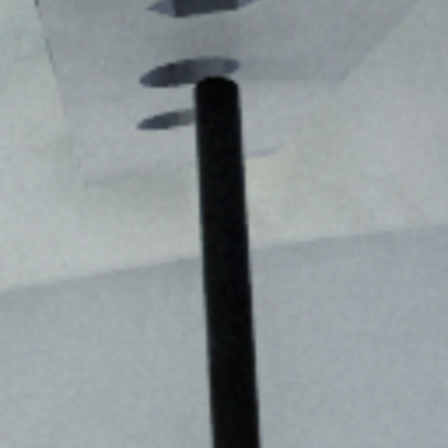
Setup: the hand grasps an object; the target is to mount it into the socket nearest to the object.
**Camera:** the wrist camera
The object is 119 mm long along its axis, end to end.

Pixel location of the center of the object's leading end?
(216, 89)

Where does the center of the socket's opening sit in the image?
(190, 72)

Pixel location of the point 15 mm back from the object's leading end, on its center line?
(226, 272)

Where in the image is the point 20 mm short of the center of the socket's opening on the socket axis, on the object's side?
(236, 321)

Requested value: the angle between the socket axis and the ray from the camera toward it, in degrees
78

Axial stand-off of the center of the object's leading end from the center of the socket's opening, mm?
1.7 mm

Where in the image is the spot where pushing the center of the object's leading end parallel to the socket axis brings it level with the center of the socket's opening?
(212, 69)

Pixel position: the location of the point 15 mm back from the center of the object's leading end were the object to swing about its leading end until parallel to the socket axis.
(251, 276)

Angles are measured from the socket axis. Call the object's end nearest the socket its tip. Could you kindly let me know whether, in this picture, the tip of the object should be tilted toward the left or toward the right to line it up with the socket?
The tip should be tilted toward the left.

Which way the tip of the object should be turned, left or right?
It should be turned to the left.

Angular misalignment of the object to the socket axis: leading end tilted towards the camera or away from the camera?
away

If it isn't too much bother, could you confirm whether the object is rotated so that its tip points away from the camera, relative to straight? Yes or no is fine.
Yes

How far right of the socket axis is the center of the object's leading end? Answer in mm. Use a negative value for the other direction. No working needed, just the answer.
1.7

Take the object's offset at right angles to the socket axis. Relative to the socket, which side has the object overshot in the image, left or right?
Right
